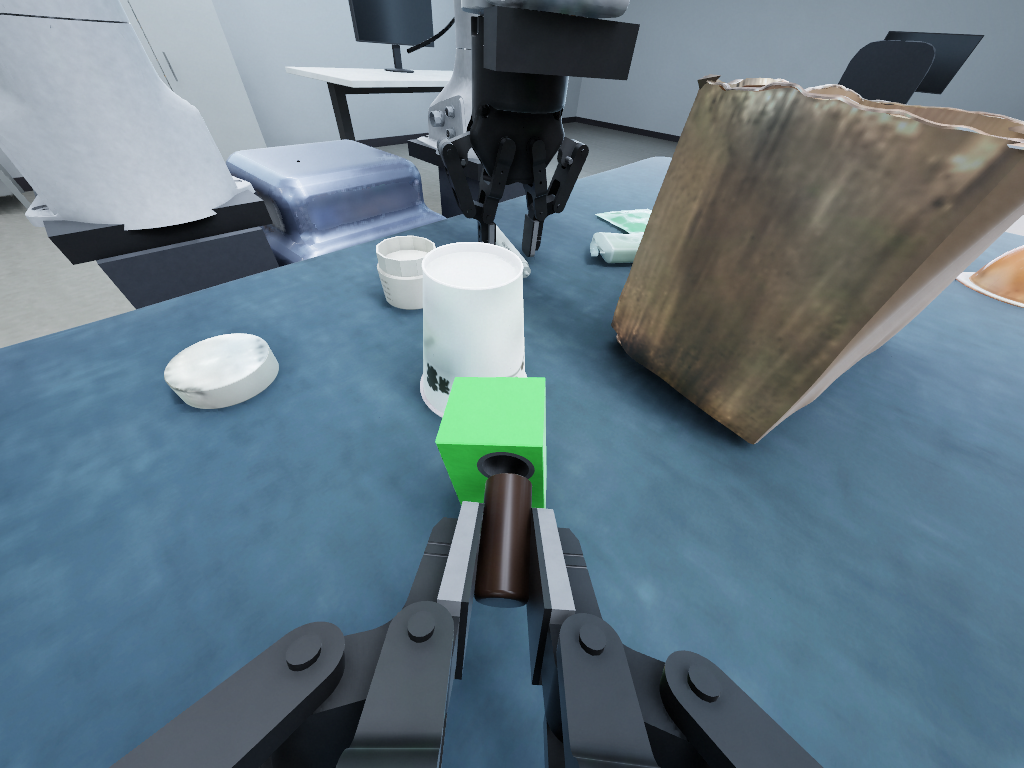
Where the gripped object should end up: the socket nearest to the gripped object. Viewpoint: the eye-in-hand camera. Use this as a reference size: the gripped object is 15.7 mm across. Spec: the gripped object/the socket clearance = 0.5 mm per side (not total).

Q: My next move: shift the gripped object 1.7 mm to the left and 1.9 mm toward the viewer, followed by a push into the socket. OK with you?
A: No. That move goes the wrong way. Tilt the gripped object's tail end 2.2° to the left, pivoting on its leading end. Move the gripped object 1.7 mm to the left and 1.9 mm away from the viewer. Then slide it straight in.

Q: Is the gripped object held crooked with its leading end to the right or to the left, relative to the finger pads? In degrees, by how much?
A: right, 0.2°
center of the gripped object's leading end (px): (508, 484)
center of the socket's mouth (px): (505, 468)
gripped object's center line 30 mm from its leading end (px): (502, 585)
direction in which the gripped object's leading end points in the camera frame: [0.06, -0.72, 0.69]

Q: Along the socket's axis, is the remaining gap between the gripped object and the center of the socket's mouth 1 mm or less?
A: no
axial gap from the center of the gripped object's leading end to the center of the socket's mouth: 6.9 mm
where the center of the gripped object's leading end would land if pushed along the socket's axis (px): (510, 466)
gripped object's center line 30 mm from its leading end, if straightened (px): (498, 584)
